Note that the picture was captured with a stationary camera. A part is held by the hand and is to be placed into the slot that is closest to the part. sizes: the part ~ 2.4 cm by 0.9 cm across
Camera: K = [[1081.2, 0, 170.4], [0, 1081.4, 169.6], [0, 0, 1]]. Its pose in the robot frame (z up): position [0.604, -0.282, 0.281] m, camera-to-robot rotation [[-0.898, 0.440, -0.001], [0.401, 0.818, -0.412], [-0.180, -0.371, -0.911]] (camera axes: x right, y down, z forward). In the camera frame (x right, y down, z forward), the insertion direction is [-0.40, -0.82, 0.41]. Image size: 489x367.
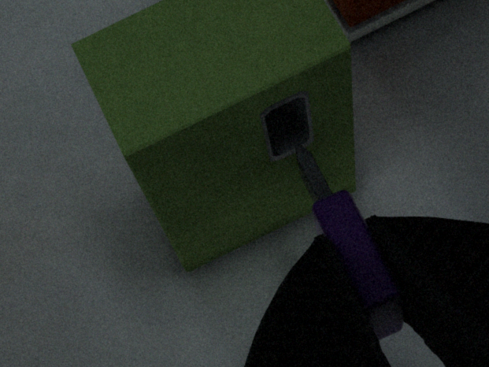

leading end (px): (298, 151)
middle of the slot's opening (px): (288, 128)
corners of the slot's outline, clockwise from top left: (263, 114), (304, 94), (310, 140), (273, 158)
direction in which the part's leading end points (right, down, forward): [-0.35, -0.80, 0.48]
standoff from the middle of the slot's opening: 2.3 mm
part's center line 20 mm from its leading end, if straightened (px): (339, 224)
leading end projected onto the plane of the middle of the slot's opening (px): (294, 143)

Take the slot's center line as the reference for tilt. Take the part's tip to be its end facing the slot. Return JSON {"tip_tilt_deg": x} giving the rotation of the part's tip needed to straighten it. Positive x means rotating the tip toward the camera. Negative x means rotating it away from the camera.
{"tip_tilt_deg": 4.9}

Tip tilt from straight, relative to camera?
4.9° away from the camera.

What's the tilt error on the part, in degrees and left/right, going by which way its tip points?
1.5° right

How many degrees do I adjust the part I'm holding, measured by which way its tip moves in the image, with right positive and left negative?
-1.5°

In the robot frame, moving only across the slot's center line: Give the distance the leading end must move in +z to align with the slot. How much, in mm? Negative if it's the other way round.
9.6

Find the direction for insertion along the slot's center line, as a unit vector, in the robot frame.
[0.00, -1.00, 0.00]

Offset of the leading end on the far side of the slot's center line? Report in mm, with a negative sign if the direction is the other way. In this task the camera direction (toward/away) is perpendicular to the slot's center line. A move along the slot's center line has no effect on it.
9.6

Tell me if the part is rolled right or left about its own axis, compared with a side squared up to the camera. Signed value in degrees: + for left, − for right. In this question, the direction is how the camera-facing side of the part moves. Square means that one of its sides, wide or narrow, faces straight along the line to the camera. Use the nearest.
-6.4

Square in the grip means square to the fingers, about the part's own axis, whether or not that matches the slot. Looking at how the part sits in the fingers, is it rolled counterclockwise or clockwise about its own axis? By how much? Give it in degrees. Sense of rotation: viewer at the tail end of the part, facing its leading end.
0.8° counterclockwise

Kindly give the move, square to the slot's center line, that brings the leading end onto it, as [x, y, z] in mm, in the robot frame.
[0.7, 0.0, 9.6]
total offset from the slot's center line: 9.6 mm
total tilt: 5.1°
